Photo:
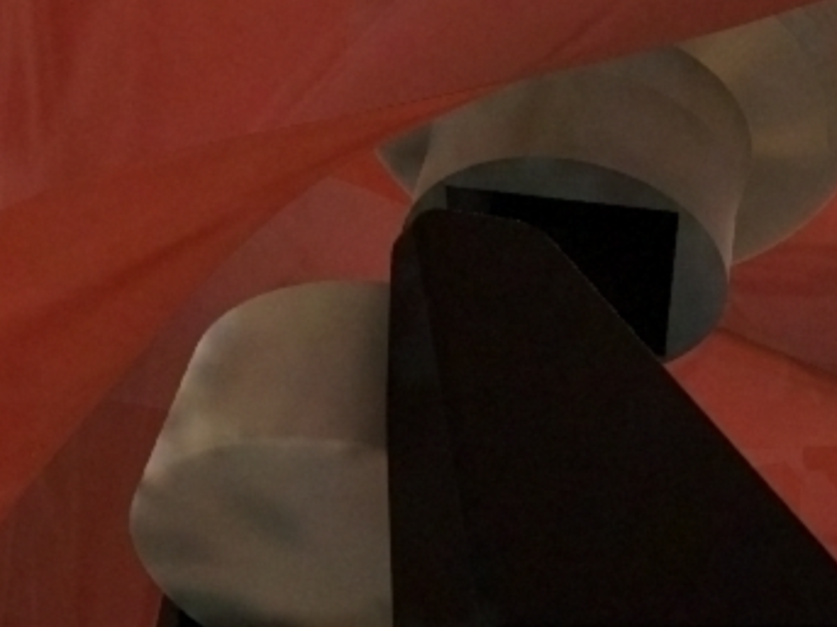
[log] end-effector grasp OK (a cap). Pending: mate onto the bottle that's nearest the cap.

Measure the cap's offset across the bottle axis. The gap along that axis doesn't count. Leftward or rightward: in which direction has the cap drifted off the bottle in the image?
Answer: Leftward

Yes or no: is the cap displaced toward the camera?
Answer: Yes

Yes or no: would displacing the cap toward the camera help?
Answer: No

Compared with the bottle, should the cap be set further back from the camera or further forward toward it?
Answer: Further back
